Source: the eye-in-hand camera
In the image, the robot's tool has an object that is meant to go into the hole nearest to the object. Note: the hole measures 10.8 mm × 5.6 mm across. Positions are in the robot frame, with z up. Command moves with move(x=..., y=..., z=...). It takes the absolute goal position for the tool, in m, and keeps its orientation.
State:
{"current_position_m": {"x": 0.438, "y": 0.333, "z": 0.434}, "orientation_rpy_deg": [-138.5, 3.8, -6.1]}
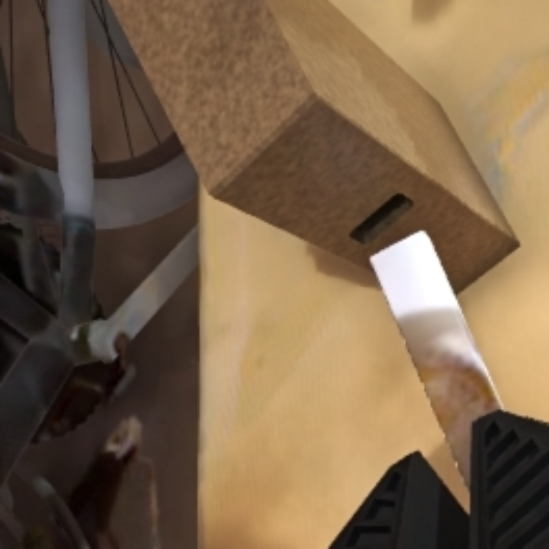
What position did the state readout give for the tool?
{"x": 0.438, "y": 0.333, "z": 0.434}
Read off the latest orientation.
[-138.5, 3.8, -6.1]
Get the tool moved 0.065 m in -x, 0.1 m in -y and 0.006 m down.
move(x=0.373, y=0.233, z=0.428)
